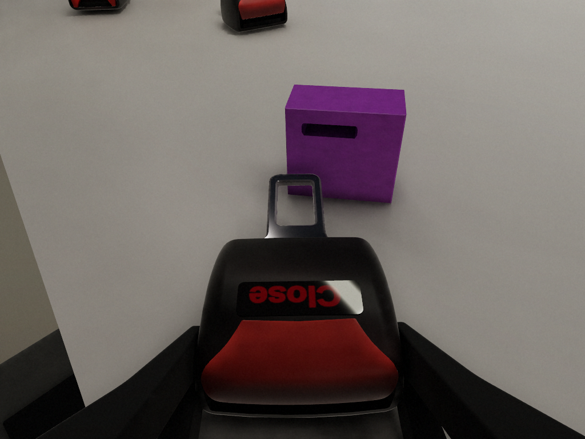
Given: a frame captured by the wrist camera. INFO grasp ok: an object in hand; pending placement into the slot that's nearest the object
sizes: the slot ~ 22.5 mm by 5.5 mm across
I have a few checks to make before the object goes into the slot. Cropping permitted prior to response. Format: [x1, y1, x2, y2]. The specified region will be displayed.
[180, 60, 450, 330]
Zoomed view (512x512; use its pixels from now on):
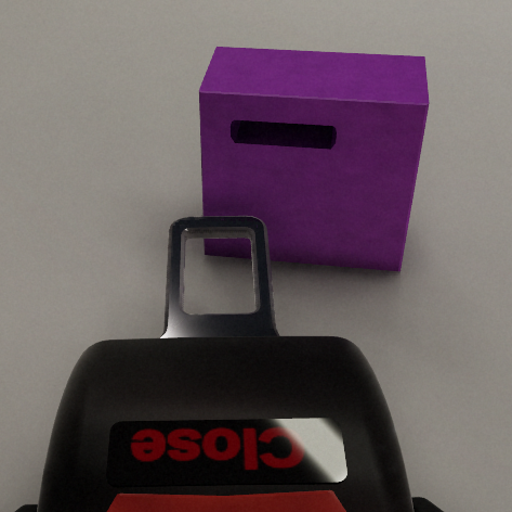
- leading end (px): [217, 219]
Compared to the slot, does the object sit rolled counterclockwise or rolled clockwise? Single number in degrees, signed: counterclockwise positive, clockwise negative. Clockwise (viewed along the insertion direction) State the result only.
-1
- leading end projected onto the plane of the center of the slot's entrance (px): [230, 173]
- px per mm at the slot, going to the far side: 4.2
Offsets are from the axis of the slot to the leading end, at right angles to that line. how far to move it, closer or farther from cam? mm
closer, 12.3 mm
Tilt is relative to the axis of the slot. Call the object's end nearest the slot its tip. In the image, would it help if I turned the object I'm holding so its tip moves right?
Yes
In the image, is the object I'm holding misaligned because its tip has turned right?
No
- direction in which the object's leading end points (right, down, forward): [-0.01, -0.70, 0.71]
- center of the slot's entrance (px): [282, 134]
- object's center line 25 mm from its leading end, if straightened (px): [195, 297]
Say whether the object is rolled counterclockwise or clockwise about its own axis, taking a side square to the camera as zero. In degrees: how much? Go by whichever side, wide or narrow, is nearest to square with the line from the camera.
1° clockwise
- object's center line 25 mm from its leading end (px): [219, 305]
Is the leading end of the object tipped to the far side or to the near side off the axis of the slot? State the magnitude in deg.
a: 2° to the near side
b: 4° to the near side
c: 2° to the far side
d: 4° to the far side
a
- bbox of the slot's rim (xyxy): [230, 119, 337, 149]
